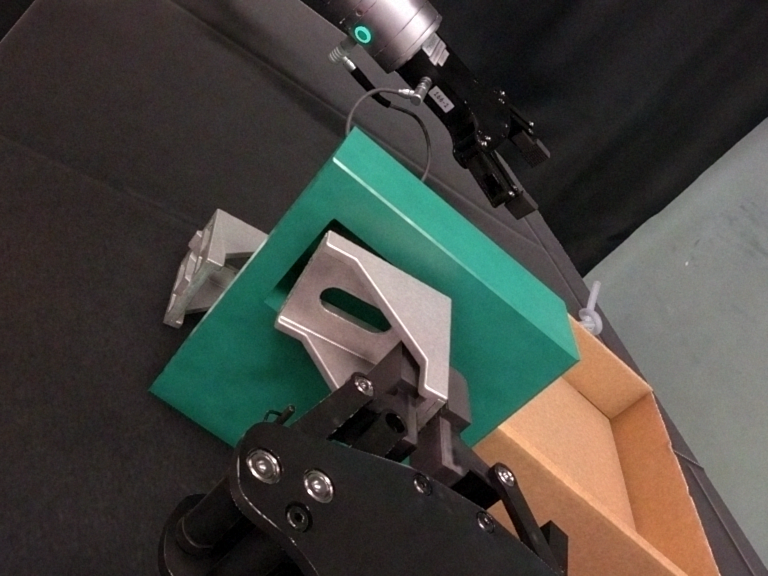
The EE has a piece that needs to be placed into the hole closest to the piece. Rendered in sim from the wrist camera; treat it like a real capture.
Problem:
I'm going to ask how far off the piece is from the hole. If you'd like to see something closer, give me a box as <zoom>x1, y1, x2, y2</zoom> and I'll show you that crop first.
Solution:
<zoom>170, 120, 550, 500</zoom>
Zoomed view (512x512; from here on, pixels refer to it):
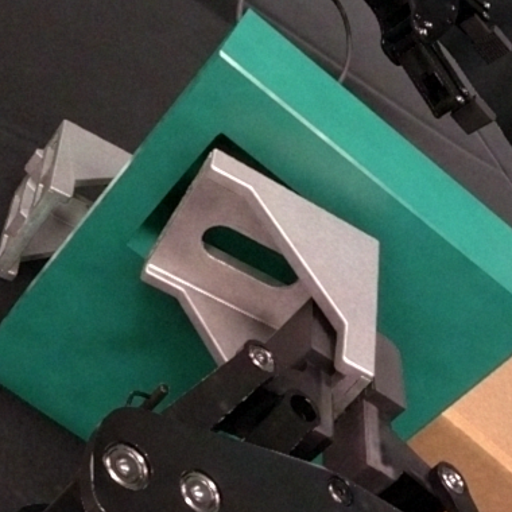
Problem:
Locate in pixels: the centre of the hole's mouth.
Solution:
[248, 249]
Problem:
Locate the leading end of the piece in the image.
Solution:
[263, 245]
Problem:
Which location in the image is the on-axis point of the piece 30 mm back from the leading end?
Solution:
[240, 341]
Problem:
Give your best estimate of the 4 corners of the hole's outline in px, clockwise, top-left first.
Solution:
[219, 130], [375, 254], [273, 353], [124, 243]
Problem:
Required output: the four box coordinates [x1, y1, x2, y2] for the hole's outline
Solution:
[124, 130, 375, 353]
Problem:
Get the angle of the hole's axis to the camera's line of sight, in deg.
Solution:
30°
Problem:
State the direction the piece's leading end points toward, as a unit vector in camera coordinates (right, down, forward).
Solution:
[0.12, -0.59, 0.80]
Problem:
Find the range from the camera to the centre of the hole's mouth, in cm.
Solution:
18.8 cm
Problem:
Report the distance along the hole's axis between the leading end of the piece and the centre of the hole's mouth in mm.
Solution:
3 mm
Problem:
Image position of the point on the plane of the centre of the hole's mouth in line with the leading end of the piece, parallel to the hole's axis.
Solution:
[265, 238]
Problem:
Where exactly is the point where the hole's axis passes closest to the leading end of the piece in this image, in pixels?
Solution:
[245, 256]
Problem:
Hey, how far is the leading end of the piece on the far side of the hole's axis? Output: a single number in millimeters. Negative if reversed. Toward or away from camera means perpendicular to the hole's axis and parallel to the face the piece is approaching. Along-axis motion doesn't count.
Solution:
-4
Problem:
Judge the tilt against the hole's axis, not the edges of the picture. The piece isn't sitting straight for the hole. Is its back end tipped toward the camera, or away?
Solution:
Away
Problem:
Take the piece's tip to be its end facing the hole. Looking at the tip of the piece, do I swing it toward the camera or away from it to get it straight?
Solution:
Away
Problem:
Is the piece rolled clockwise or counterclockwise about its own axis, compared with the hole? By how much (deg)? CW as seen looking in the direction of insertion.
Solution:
Counterclockwise, 8°
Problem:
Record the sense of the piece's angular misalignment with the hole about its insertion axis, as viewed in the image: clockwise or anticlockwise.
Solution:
anticlockwise
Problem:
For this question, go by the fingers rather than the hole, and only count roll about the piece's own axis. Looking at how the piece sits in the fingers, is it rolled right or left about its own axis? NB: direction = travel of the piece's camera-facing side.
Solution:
Left
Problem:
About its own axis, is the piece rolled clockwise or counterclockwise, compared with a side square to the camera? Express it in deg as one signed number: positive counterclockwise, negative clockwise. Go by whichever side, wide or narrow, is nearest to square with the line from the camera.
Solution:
-18
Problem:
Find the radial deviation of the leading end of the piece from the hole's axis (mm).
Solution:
5 mm
